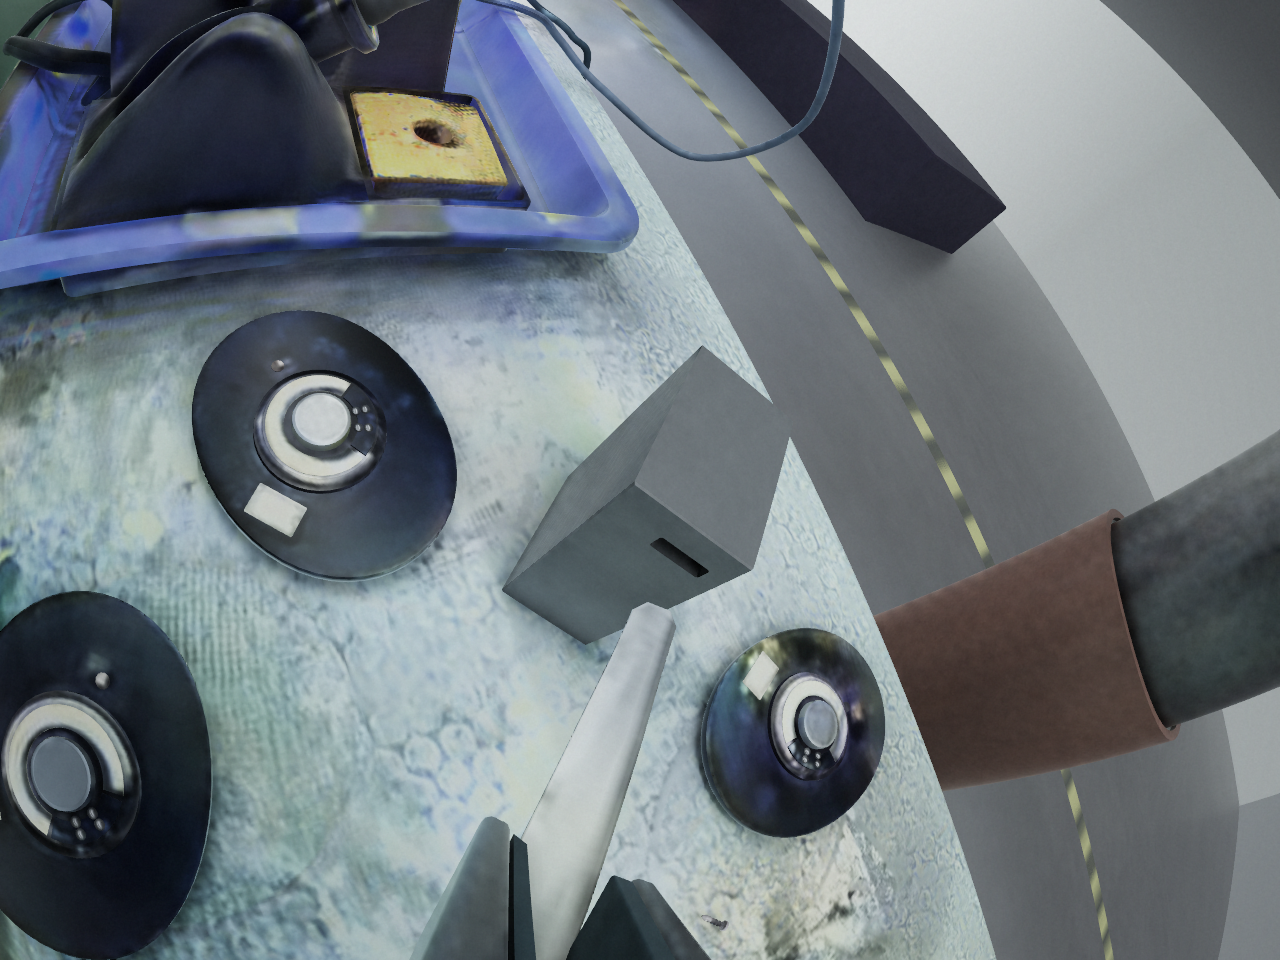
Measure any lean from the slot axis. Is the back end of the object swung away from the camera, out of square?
No
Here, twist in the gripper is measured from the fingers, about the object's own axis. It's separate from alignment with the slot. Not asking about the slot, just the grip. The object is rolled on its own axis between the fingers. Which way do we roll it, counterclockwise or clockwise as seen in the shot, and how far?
Clockwise, 10°
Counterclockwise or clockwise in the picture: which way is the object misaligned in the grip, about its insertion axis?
counterclockwise
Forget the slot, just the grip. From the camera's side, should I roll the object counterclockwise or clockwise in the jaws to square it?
clockwise
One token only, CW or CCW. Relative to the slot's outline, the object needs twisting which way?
CW
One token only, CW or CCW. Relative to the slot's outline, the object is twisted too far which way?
CCW
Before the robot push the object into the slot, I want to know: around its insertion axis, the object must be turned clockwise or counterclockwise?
Clockwise
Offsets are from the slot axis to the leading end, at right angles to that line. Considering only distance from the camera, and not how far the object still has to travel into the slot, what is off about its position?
It is too close to the camera
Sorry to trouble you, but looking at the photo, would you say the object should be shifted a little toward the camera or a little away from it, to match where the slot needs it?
away
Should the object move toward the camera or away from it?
away
